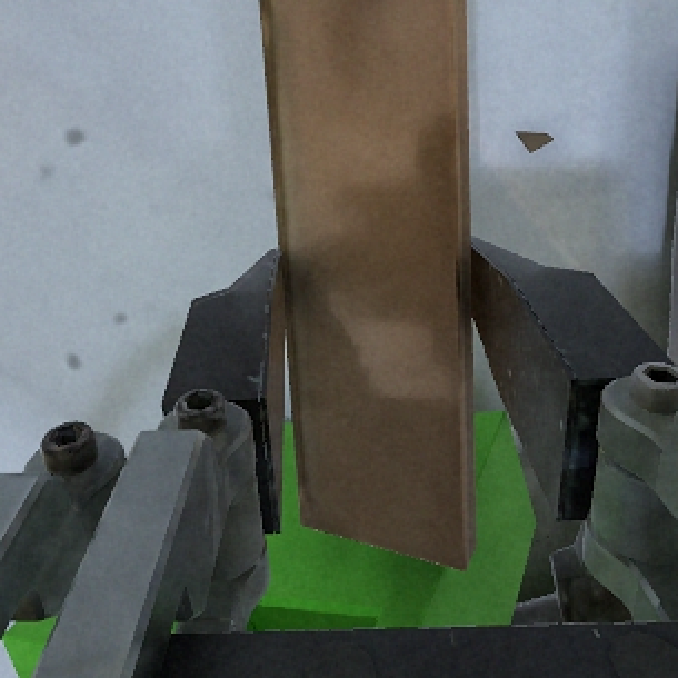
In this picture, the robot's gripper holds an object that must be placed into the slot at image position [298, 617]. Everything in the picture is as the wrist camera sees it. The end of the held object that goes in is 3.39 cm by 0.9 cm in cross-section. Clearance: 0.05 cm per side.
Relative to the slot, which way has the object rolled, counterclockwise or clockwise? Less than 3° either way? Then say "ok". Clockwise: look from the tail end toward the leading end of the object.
ok
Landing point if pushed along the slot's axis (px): (402,592)
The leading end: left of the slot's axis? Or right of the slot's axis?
Right
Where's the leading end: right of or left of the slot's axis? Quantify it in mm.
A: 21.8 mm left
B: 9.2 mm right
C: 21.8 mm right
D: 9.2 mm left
C
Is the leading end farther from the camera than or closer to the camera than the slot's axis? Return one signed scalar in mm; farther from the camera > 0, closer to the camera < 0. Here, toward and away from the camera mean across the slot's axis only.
-3.6
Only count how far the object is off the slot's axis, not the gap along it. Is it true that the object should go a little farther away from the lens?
Yes
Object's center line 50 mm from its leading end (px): (374,295)
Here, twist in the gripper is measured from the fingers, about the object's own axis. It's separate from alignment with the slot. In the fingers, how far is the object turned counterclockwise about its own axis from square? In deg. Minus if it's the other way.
-26
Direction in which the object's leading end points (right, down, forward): [0.08, 0.97, 0.21]
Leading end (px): (385,538)
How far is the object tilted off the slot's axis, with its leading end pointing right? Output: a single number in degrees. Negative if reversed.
-13
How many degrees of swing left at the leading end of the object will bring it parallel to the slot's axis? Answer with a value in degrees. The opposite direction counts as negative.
-13
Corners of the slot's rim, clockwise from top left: (242,593), (383,607), (365,646), (218,625)
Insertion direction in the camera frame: [0.30, 0.94, 0.18]
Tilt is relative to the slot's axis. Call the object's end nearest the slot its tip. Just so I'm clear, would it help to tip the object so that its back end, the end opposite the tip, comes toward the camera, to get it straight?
No
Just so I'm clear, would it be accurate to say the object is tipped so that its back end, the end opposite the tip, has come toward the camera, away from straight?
Yes
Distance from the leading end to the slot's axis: 22.1 mm
